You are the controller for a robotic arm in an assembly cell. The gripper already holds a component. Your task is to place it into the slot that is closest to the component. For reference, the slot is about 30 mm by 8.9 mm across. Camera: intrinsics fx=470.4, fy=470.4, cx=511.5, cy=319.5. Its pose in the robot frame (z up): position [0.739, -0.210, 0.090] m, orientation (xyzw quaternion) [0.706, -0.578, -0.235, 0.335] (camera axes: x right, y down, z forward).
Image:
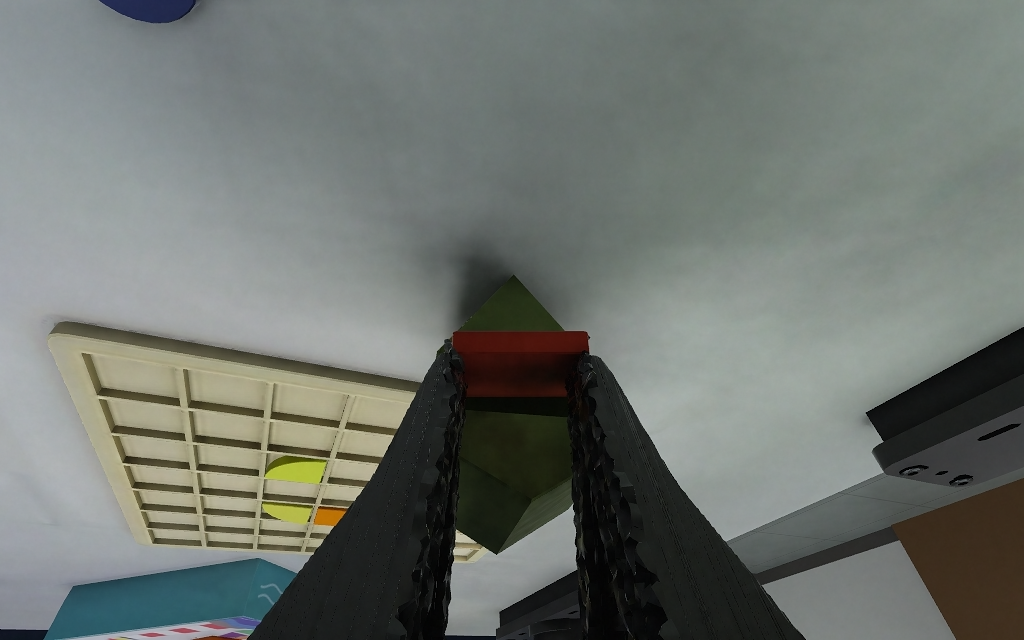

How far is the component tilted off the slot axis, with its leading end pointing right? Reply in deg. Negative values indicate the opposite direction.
4

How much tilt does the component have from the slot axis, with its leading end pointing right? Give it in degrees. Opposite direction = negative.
4

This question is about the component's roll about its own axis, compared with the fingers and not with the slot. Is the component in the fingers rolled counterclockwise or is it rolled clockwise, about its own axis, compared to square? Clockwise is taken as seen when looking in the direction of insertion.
counterclockwise

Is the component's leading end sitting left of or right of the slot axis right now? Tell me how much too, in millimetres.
3 mm left

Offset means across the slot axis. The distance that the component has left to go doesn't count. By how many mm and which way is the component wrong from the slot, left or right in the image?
3 mm left

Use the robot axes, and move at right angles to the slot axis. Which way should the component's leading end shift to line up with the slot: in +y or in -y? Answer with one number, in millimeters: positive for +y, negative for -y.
-4

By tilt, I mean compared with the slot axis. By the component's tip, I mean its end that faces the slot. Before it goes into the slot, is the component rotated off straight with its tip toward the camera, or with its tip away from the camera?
It's rotated with its tip away from the camera.

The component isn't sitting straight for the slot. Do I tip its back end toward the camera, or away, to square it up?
Away

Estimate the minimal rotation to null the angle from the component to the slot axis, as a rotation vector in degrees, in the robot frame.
[0, 15, -11]

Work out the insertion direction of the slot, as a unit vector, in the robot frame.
[-1.00, 0.00, 0.00]

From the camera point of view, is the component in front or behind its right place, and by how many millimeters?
In front, 3 mm

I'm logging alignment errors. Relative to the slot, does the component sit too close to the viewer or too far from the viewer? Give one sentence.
It sits too close to the viewer.

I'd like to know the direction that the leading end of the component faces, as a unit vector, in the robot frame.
[-0.95, -0.19, -0.25]
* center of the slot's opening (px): (523, 398)
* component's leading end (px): (515, 387)
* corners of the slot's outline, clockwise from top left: (464, 378), (577, 388), (582, 418), (463, 409)
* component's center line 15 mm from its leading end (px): (518, 363)
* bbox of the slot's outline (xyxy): [463, 378, 582, 418]
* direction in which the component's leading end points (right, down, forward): [-0.04, 0.46, 0.89]
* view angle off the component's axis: 19°
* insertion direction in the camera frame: [-0.22, 0.66, 0.72]
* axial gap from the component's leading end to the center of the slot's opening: 7 mm
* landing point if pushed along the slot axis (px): (509, 402)
